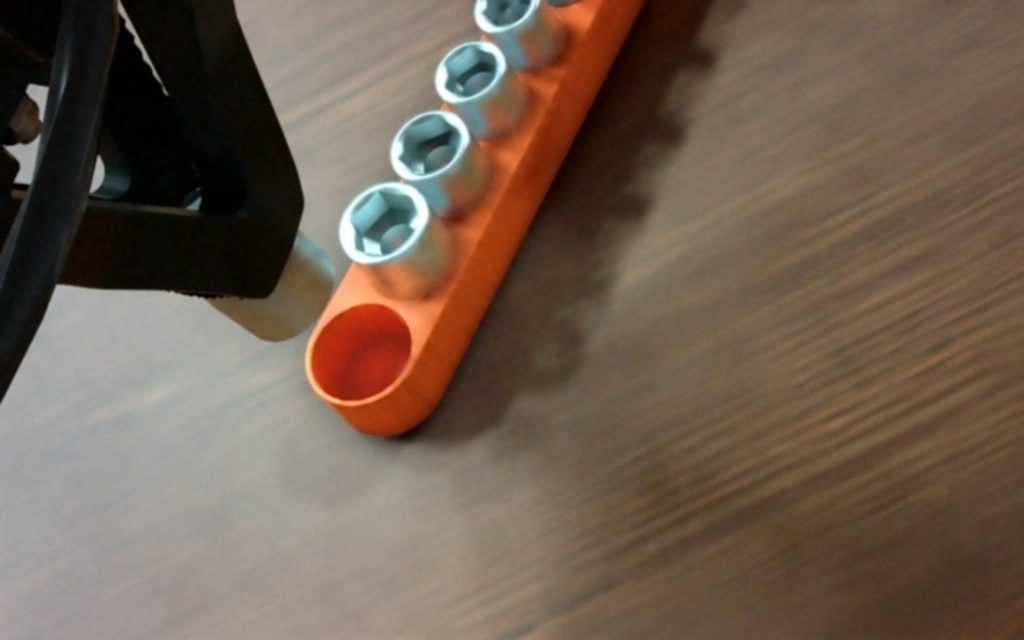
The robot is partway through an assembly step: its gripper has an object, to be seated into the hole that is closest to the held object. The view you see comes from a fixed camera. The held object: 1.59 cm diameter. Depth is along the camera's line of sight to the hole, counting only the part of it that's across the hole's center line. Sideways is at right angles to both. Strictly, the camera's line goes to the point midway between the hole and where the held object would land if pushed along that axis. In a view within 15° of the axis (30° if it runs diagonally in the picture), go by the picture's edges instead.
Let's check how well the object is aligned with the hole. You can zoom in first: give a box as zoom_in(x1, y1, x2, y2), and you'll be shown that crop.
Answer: zoom_in(200, 170, 480, 450)
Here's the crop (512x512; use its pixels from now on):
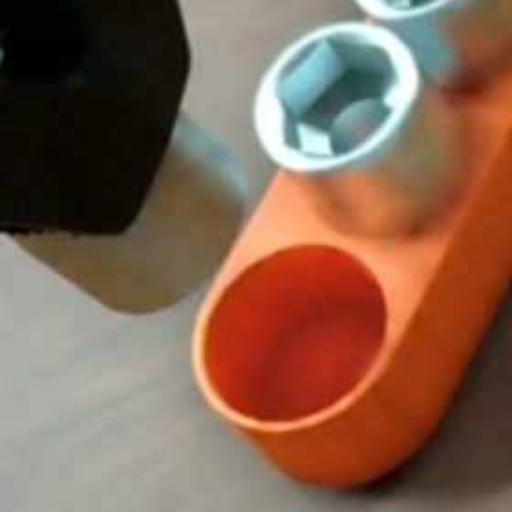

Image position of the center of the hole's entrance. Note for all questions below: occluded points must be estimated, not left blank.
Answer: (294, 332)

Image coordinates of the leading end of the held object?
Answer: (167, 225)

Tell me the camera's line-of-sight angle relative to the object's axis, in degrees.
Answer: 46.4 degrees

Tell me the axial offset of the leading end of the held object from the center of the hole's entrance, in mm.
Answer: 17.7 mm

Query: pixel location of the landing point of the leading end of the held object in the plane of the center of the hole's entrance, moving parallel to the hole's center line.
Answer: (257, 326)

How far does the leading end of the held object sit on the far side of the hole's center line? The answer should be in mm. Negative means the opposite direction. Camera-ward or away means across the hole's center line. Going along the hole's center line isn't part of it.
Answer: 2.9

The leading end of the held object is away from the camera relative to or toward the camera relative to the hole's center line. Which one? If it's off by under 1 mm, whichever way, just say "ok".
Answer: Away

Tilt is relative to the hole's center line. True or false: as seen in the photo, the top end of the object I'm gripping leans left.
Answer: True

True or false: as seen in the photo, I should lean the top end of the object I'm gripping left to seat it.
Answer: False

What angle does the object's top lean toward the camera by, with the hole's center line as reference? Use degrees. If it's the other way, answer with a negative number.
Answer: -7.4

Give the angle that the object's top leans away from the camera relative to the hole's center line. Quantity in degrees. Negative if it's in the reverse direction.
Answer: 7.4
